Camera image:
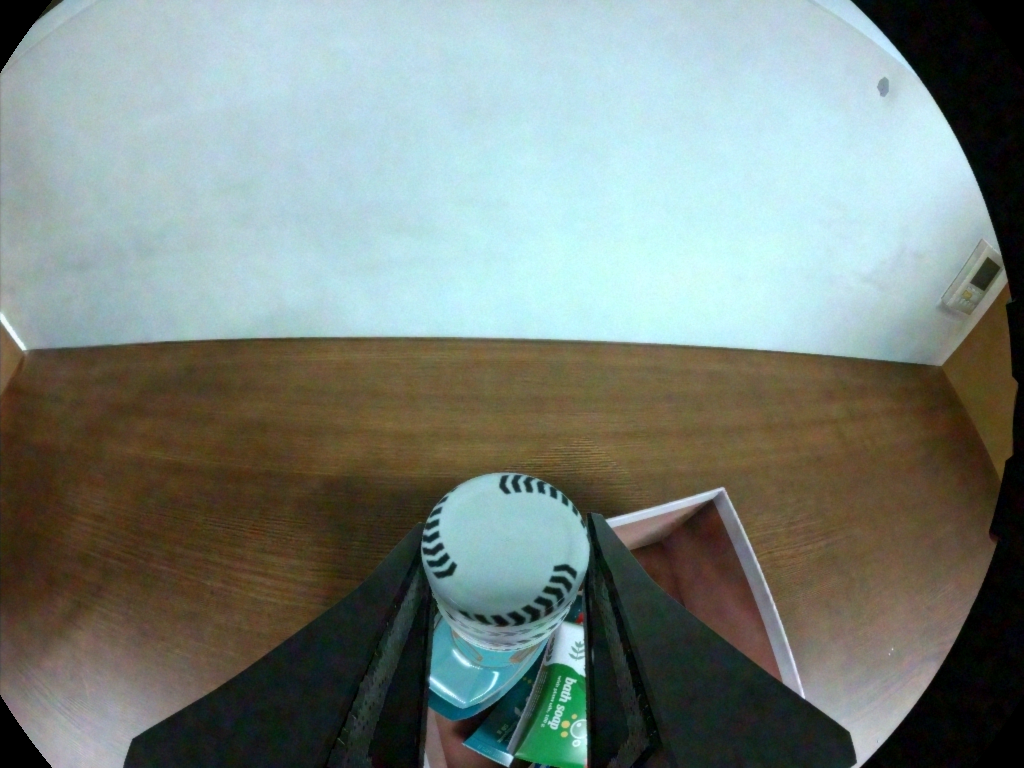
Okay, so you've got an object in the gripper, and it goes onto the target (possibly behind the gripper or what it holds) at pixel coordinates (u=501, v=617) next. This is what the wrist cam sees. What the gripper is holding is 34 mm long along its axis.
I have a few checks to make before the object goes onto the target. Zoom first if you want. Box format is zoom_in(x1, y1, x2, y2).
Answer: zoom_in(390, 510, 600, 720)
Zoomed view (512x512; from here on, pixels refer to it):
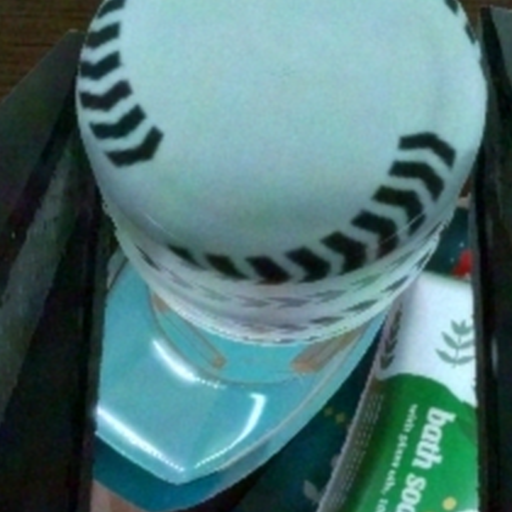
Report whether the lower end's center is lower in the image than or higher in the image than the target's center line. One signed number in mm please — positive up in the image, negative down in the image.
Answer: 6
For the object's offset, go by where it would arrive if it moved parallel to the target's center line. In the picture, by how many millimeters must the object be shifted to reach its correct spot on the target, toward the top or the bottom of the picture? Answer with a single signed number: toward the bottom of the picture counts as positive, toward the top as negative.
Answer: +6 mm
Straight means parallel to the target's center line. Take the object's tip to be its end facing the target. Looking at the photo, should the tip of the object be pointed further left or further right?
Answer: It should be pointed further left.
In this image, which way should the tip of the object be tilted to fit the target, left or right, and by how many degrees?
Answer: Left, 4 degrees
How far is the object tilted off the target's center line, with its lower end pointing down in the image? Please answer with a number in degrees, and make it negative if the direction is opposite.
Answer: 6
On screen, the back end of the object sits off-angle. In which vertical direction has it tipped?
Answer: Up
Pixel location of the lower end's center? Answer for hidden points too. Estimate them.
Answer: (276, 196)
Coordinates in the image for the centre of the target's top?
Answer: (271, 261)
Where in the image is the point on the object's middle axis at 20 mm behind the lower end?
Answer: (279, 135)
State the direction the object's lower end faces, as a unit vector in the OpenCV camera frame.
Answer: [-0.03, 0.70, 0.72]
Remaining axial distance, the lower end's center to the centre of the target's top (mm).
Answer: Hard to tell when looking along the axis: roughly 0 to 9 mm. A side view would settle it.
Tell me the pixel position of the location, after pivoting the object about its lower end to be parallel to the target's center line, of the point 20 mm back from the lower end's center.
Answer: (295, 158)
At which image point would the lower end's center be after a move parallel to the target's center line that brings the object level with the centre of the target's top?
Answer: (272, 204)
